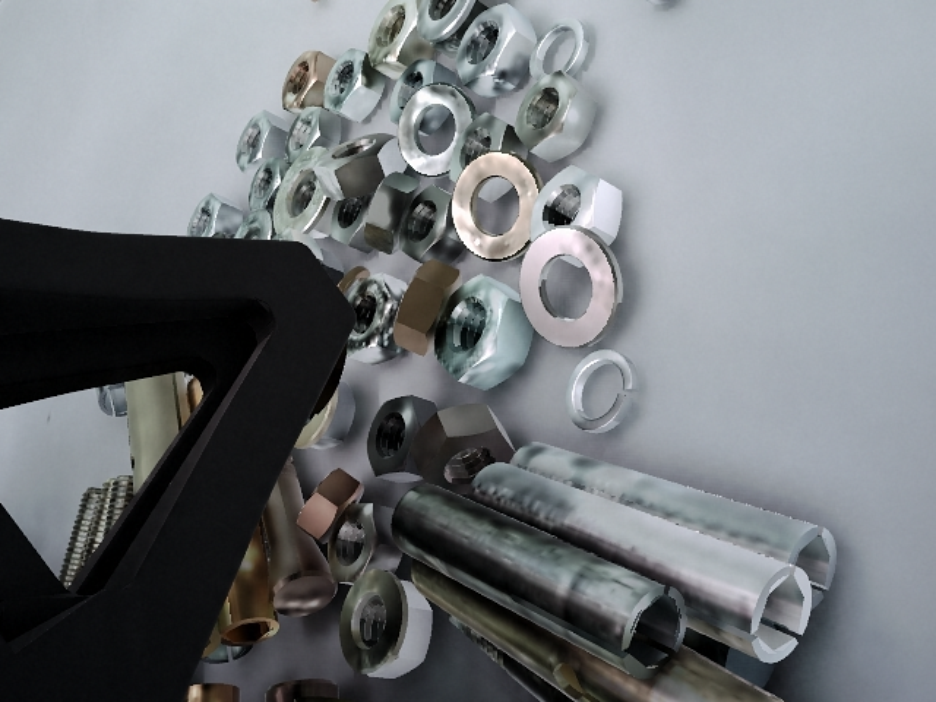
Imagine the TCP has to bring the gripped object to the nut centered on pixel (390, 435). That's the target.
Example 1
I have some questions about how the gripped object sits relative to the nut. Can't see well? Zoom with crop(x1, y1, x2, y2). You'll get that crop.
crop(220, 250, 530, 560)
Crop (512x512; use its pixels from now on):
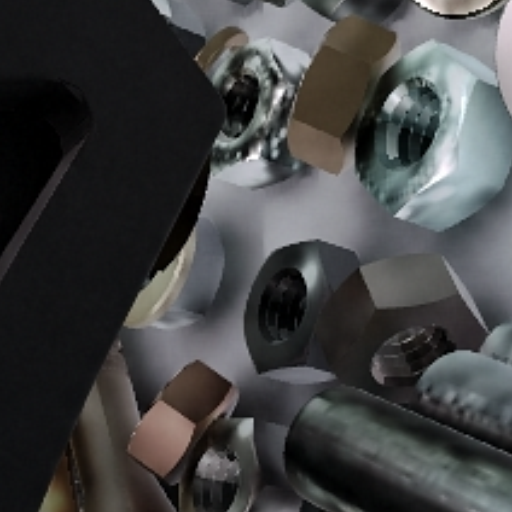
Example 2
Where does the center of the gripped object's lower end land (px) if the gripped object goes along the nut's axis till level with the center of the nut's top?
(307, 231)
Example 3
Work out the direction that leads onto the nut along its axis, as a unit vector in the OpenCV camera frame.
[0.73, 0.28, 0.62]
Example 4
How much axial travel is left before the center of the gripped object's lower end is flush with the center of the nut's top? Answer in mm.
15.9 mm
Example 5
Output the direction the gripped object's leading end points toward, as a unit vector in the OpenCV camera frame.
[0.81, 0.22, 0.54]
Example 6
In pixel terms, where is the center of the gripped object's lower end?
(172, 186)
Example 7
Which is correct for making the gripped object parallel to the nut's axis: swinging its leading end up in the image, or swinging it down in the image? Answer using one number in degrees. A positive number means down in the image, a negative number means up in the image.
4
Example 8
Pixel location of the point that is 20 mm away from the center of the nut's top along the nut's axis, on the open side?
(107, 254)
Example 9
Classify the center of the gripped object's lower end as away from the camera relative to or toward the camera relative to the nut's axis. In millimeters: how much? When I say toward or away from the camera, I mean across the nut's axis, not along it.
Toward, 0.3 mm
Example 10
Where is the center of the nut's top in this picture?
(282, 305)
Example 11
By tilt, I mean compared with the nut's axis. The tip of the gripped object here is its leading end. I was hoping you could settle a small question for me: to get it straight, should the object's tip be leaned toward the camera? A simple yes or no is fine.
No
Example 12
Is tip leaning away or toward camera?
toward
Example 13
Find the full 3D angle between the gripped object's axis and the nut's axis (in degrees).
7°
